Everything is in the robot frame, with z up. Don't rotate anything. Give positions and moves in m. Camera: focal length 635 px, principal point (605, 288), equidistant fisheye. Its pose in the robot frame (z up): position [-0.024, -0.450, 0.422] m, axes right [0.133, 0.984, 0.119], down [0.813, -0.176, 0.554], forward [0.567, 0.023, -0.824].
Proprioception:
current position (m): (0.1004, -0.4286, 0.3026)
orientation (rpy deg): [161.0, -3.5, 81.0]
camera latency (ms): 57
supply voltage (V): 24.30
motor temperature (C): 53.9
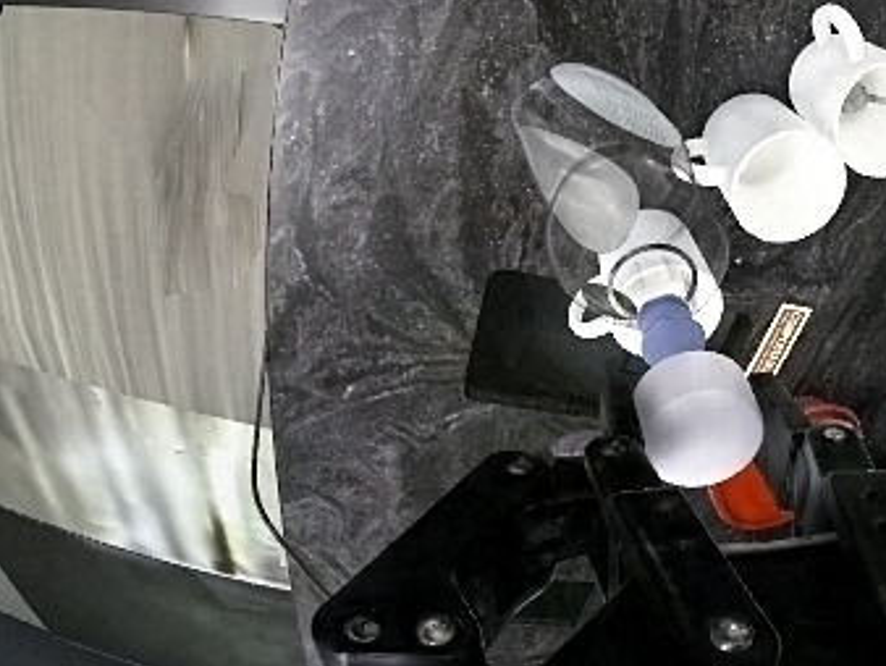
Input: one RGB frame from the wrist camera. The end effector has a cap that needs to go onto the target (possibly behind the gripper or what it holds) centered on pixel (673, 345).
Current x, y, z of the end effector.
(0.1004, -0.4286, 0.3026)

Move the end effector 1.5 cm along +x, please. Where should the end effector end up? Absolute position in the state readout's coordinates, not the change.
(0.1154, -0.4286, 0.3026)

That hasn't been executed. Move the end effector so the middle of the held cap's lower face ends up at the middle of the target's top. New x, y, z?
(0.1043, -0.4277, 0.2746)
